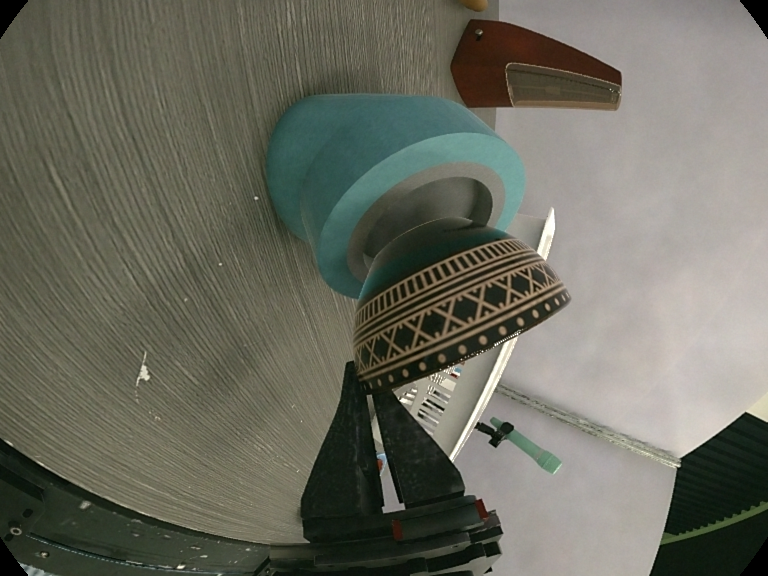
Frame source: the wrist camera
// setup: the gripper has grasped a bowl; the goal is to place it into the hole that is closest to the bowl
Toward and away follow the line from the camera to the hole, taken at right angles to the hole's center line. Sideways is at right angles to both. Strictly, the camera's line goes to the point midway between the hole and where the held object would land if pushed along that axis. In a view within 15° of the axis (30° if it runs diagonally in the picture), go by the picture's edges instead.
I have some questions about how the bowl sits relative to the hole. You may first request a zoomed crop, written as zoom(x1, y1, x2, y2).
zoom(280, 60, 610, 390)
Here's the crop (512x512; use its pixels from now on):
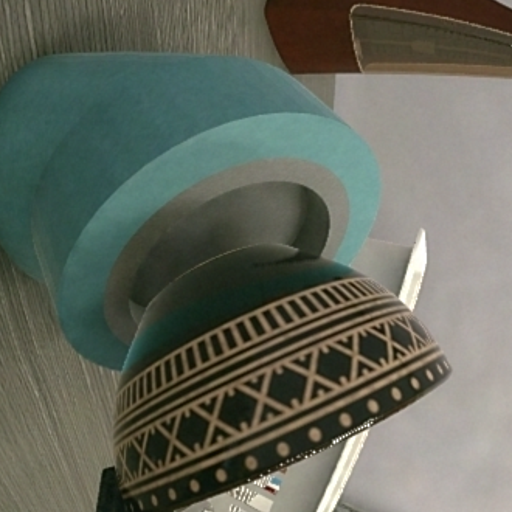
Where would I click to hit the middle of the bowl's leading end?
[218, 284]
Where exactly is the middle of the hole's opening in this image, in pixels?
[235, 270]
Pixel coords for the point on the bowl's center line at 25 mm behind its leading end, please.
[248, 350]
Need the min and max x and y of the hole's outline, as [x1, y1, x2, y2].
[129, 181, 329, 339]
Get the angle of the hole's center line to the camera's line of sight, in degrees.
58
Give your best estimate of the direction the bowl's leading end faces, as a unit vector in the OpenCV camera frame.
[-0.38, -0.90, 0.23]
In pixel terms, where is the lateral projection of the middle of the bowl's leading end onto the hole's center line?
[245, 286]
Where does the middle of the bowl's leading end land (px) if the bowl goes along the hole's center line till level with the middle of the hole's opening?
[207, 267]
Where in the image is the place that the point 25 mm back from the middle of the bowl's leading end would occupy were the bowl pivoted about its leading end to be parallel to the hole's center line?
[251, 342]
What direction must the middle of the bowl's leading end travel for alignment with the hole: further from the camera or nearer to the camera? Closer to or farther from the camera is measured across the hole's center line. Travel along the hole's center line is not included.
further
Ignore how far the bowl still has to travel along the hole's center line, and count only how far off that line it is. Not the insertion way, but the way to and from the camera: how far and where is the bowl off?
11.2 mm too close to the camera
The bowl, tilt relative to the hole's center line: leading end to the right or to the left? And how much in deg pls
5 degrees right
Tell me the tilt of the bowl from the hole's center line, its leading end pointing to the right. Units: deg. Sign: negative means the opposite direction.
5
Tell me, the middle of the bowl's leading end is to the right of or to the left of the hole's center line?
left
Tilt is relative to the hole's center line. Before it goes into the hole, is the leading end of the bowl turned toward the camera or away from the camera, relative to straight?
toward
